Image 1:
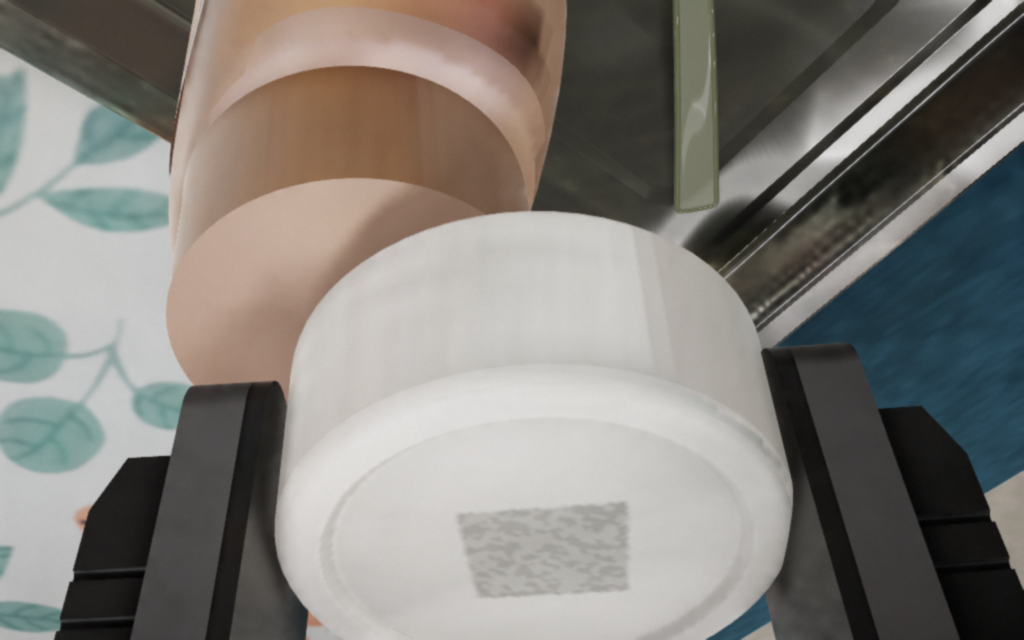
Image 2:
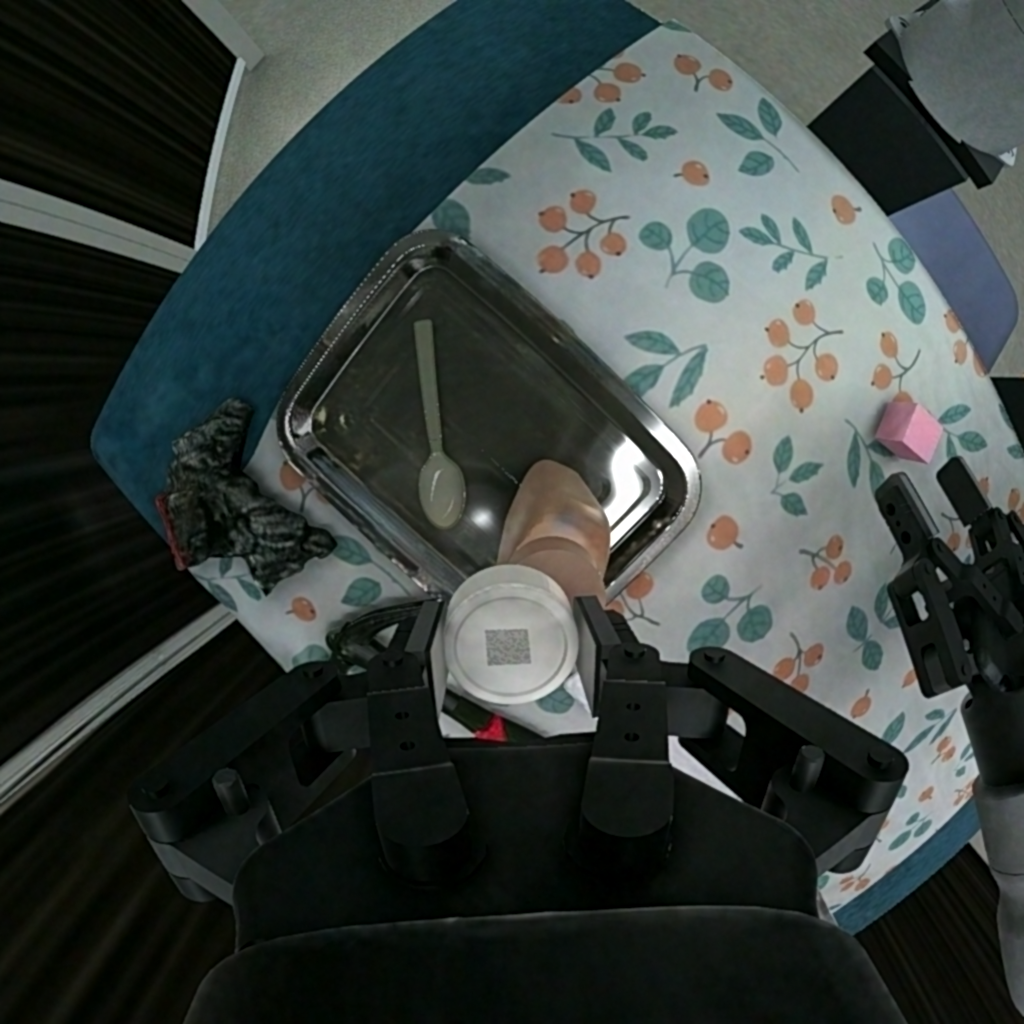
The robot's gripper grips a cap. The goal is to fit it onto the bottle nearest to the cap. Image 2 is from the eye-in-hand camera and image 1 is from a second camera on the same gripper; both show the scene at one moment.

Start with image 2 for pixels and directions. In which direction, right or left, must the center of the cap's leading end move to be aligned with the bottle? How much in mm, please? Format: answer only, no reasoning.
right, 15.2 mm
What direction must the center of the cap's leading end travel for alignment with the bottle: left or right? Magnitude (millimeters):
right, 15.2 mm
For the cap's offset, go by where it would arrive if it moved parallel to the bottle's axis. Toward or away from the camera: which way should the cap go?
Toward the camera
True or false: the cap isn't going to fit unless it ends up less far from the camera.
True
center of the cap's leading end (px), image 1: (527, 390)
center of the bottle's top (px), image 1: (360, 329)
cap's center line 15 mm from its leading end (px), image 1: (535, 528)
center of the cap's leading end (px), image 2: (509, 624)
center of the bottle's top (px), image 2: (554, 600)
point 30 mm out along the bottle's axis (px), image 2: (558, 638)
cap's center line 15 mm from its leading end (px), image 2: (510, 644)
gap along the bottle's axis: 12.9 mm
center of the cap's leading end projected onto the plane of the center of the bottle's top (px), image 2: (510, 608)
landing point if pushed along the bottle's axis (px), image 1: (512, 291)
